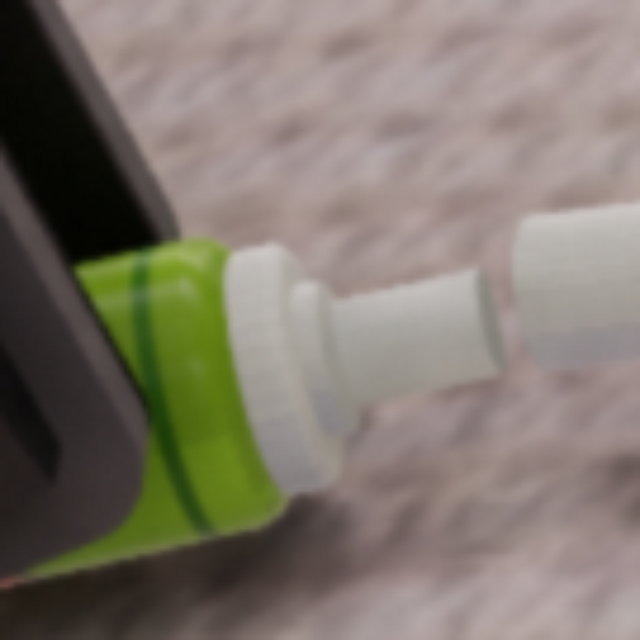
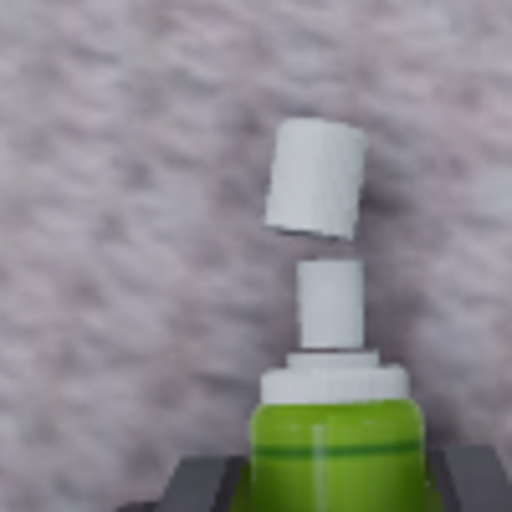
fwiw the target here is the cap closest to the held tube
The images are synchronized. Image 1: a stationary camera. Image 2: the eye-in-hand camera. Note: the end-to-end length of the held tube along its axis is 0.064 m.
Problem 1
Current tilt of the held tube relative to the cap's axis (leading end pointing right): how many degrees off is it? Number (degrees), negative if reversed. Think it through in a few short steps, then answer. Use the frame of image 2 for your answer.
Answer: Leading end at (329, 261)
20 mm back along its center line: (337, 456)
If it were straight, that would be at (301, 454)
The difference has a component of 36.4 px right
At about 9.87 px/mm, that's 36.4 / 9.87 = 3.7 mm
Its back end leans asin(3.7 / 20) = 11° that way, so its leading end points left
Final answer: -11
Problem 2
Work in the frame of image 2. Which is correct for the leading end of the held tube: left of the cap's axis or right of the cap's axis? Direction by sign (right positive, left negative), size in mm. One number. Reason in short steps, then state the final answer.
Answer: Leading end at (329, 261), cap at (308, 234)
Gap along the axis ≈ 2.4 mm
Pushed straight in, it lands at (333, 238)
Its miss has a component of 25.0 px right
Scale that way ≈ 9.77 px/mm
Offset = 25.0 / 9.77 = 2.6 mm
Final answer: 2.6
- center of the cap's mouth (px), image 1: (539, 293)
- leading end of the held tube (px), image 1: (491, 321)
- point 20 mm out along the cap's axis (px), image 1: (223, 333)
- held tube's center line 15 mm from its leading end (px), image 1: (247, 378)
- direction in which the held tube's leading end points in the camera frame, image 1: [0.96, -0.22, -0.15]
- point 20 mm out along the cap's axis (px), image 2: (279, 427)
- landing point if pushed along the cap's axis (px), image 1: (530, 316)
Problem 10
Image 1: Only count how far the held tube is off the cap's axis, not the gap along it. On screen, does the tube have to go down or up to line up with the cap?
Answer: Up
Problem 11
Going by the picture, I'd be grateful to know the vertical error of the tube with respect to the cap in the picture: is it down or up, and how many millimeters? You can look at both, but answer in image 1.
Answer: Down, 1.3 mm
